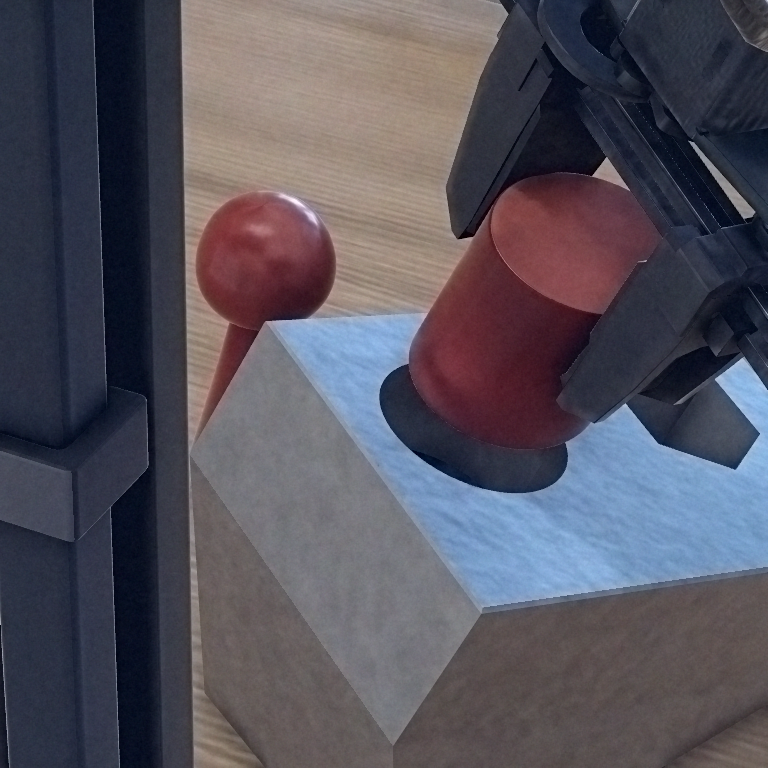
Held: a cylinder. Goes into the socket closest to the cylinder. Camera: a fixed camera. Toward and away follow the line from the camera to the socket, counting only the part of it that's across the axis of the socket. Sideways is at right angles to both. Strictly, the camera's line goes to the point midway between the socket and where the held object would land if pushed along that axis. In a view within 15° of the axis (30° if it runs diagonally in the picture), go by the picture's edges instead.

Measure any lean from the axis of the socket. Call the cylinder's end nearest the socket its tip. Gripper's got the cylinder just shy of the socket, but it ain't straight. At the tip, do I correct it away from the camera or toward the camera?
Toward
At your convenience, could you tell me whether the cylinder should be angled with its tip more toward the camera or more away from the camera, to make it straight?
Toward
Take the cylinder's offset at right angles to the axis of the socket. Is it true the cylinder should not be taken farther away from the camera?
Yes
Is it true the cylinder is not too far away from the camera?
No
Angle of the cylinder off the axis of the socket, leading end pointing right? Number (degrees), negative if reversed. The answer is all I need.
1
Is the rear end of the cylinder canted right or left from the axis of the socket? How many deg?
1 degree left
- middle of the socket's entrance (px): (474, 425)
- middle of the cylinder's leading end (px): (503, 378)
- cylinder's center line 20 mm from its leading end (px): (544, 311)
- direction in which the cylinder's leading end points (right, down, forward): [-0.36, 0.63, 0.69]
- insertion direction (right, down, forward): [-0.44, 0.72, 0.53]
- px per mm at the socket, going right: 5.2
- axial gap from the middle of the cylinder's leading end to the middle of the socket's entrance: 8.3 mm
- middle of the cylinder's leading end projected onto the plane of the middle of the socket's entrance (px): (484, 409)
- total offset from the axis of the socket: 7.0 mm
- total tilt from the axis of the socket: 12 degrees
